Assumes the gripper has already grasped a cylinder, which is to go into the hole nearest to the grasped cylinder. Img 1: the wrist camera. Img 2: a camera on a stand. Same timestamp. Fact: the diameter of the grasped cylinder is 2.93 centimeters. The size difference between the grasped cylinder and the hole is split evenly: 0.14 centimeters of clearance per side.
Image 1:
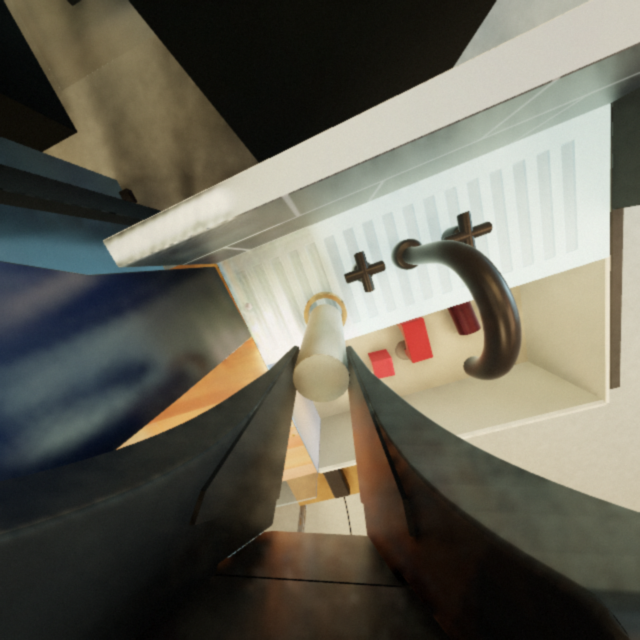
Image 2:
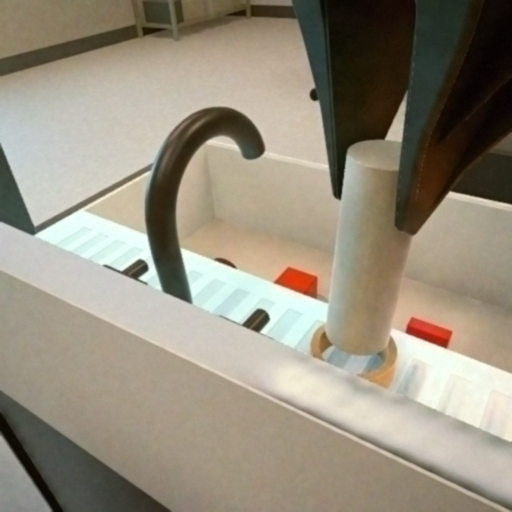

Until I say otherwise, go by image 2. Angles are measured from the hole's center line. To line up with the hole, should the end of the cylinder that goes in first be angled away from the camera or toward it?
away

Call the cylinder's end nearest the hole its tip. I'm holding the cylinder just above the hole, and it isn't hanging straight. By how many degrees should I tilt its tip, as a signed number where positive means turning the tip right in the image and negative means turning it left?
3°

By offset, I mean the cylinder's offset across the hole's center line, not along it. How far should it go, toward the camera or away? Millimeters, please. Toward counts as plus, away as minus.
+1.5 mm

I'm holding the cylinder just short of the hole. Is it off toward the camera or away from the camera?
It's off away from the camera.

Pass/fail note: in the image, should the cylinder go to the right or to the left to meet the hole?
To the left

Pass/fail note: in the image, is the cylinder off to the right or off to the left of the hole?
Off to the right

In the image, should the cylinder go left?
Yes
